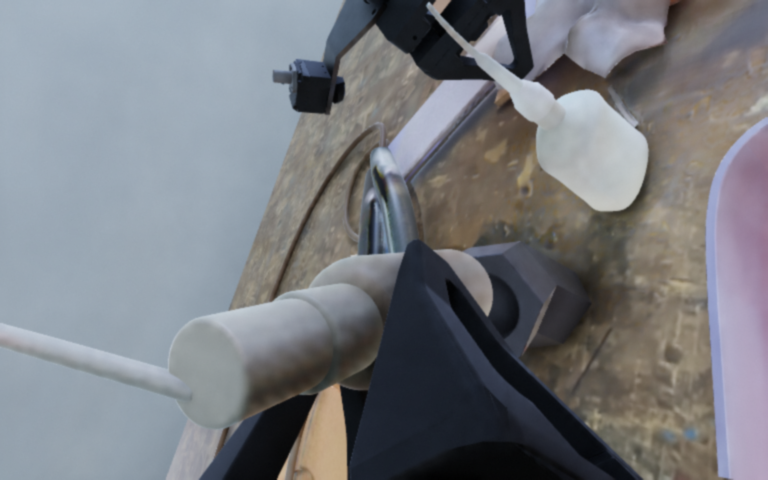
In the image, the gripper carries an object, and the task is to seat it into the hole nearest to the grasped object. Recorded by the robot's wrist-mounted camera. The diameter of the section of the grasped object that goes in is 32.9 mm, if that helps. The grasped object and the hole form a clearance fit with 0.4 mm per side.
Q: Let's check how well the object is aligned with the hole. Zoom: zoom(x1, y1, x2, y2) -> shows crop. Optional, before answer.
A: zoom(150, 30, 600, 480)
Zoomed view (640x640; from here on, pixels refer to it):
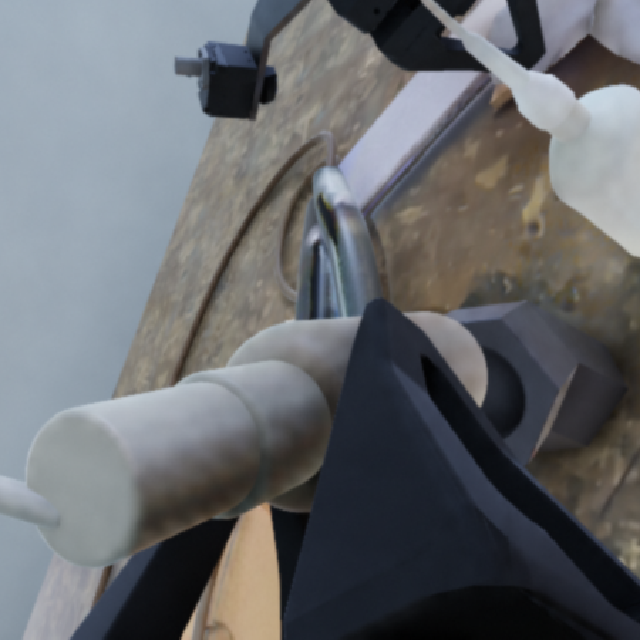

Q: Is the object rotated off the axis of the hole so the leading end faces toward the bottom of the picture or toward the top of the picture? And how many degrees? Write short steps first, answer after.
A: Leading end at (427, 373)
50 mm back along its center line: (346, 400)
If it were straight, that would be at (335, 436)
The difference has a component of 37.2 px toward the top of the picture
At about 4.78 px/mm, that's 37.2 / 4.78 = 7.8 mm
Its rear end leans asin(7.8 / 50) = 9° that way, so its leading end points toward the bottom of the picture
So: 9 degrees down

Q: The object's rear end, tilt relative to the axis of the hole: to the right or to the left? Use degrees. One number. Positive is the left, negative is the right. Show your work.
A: Leading end at (427, 373)
50 mm back along its center line: (346, 400)
If it were straight, that would be at (335, 436)
The difference has a component of 9.7 px to the right
At about 4.49 px/mm, that's 9.7 / 4.49 = 2.2 mm
Its rear end leans asin(2.2 / 50) = 3° that way, so its leading end points to the left
So: -3

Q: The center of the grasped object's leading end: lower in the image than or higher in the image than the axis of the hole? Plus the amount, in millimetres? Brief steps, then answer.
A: Leading end at (427, 373), hole at (471, 395)
Gap along the axis ≈ 38.8 mm
Pushed straight in, it lands at (472, 342)
Its miss has a component of 52.4 px toward the top of the picture
Scale that way ≈ 3.03 px/mm
Offset = 52.4 / 3.03 = 17.3 mm
So: 17.3 mm higher

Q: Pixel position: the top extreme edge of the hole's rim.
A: (473, 343)

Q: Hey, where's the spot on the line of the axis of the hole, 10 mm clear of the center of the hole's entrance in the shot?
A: (461, 404)

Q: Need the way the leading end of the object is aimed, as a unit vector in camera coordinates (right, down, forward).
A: [0.45, 0.00, 0.89]
